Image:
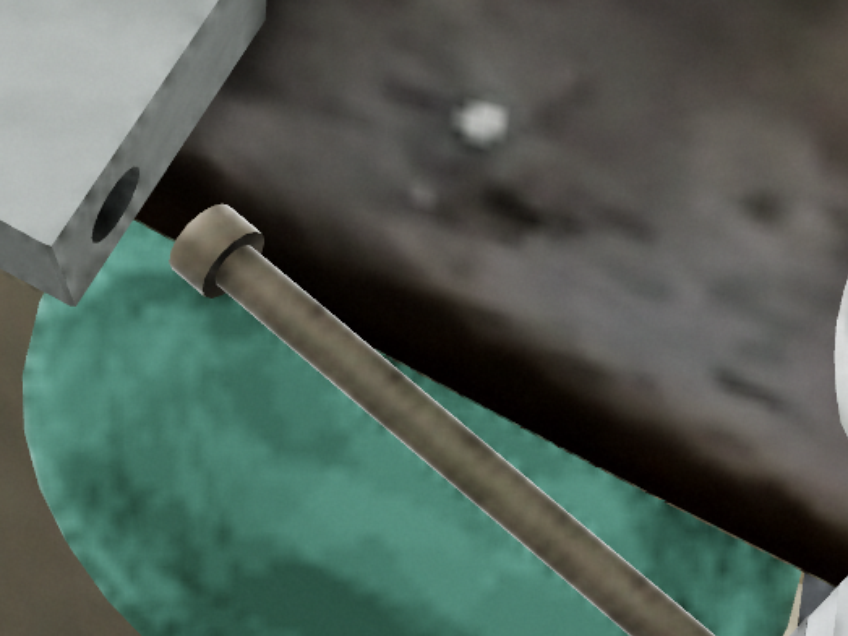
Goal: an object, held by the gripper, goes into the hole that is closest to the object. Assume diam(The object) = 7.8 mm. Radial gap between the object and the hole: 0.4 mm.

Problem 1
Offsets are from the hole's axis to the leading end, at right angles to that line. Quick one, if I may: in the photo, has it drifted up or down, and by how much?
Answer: Up, 1.2 mm

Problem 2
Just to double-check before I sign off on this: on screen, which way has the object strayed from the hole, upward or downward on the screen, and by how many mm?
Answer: Upward, 1.2 mm

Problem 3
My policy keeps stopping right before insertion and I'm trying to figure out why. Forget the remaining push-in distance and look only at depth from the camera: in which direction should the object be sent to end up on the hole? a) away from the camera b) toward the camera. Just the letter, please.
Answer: a

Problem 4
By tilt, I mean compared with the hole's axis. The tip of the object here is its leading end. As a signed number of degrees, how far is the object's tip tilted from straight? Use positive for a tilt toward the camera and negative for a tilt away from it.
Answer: -14°

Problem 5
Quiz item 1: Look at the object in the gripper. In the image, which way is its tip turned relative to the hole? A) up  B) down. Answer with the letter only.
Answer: A

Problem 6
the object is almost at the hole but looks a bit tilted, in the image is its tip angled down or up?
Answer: its tip is angled up.
